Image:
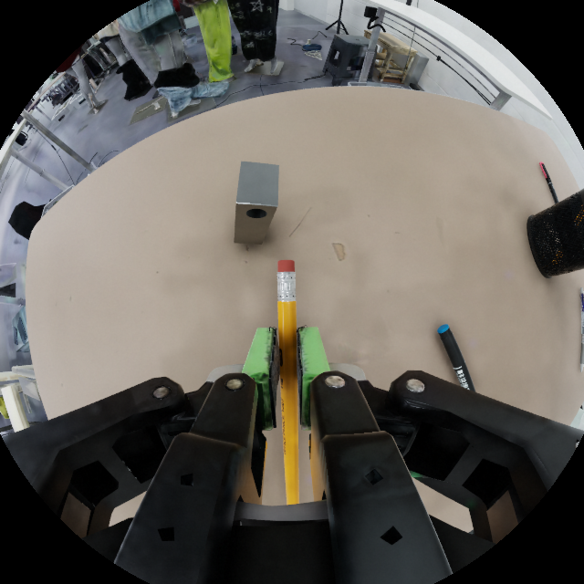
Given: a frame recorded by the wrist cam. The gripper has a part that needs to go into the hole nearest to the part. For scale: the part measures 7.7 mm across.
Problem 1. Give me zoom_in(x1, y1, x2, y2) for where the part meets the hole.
zoom_in(190, 190, 370, 370)
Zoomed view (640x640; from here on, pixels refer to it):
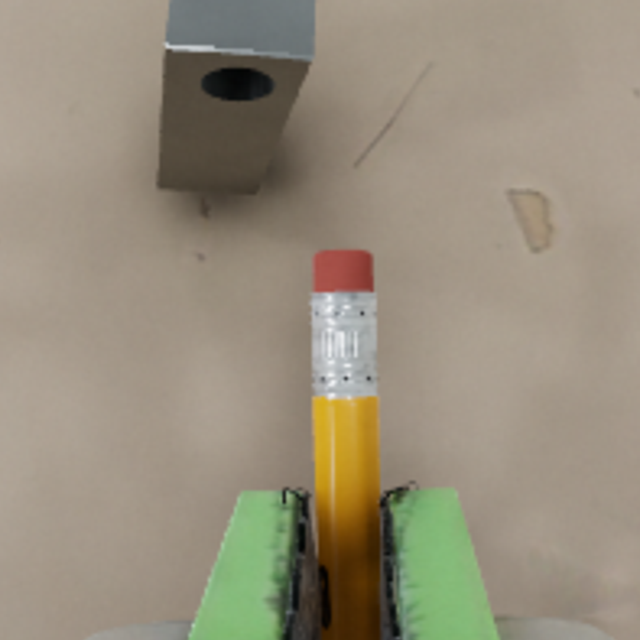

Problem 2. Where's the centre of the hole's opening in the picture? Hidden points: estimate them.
(237, 84)

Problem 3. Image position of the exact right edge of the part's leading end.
(372, 251)

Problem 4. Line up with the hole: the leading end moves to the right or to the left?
Left

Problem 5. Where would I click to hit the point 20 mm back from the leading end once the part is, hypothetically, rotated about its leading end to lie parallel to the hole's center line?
(342, 425)

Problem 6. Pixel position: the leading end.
(342, 251)

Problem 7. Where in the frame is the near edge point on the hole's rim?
(236, 67)

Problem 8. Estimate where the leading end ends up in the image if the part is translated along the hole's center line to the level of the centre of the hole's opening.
(343, 62)

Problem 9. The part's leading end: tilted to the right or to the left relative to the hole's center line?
Left

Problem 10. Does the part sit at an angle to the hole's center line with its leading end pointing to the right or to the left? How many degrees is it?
Left, 2°

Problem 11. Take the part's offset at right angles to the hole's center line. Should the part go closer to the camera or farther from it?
Farther

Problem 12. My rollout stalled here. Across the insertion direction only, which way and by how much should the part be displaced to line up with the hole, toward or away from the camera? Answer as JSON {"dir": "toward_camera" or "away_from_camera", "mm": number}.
{"dir": "away_from_camera", "mm": 7}

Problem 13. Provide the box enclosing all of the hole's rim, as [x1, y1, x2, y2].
[200, 67, 274, 101]

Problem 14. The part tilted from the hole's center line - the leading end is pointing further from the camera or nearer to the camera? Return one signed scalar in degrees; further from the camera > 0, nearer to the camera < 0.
-9

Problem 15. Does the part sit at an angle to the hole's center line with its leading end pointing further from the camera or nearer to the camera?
Nearer

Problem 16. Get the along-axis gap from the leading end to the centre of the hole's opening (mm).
25 mm
